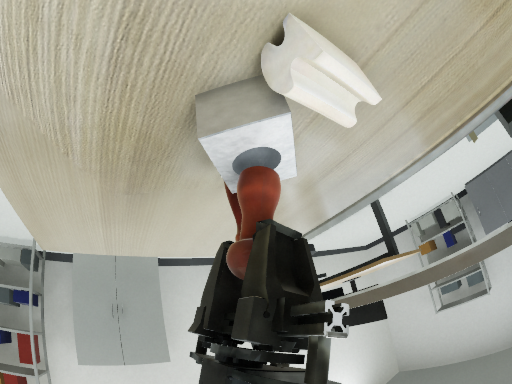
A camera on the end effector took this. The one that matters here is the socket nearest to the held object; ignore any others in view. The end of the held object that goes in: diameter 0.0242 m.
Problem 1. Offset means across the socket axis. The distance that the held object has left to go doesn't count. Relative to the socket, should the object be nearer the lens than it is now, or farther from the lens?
Nearer
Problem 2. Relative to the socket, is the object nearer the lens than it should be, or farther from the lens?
Farther
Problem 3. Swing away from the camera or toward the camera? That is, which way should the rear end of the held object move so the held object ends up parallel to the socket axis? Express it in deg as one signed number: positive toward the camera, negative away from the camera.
-6
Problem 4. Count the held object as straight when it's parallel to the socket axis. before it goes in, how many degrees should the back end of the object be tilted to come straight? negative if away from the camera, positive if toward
-6°
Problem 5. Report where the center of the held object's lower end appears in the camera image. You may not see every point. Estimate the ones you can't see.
(259, 178)
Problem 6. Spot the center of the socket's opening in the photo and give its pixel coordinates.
(256, 162)
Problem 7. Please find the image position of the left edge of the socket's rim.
(232, 168)
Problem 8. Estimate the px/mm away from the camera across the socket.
1.0
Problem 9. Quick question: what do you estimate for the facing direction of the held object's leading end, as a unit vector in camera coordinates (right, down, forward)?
[0.04, -0.84, 0.54]
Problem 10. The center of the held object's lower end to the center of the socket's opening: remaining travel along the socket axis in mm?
4.2 mm
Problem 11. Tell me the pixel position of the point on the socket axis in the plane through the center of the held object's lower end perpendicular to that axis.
(258, 169)
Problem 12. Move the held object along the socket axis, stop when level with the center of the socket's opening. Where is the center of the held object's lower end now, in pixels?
(257, 172)
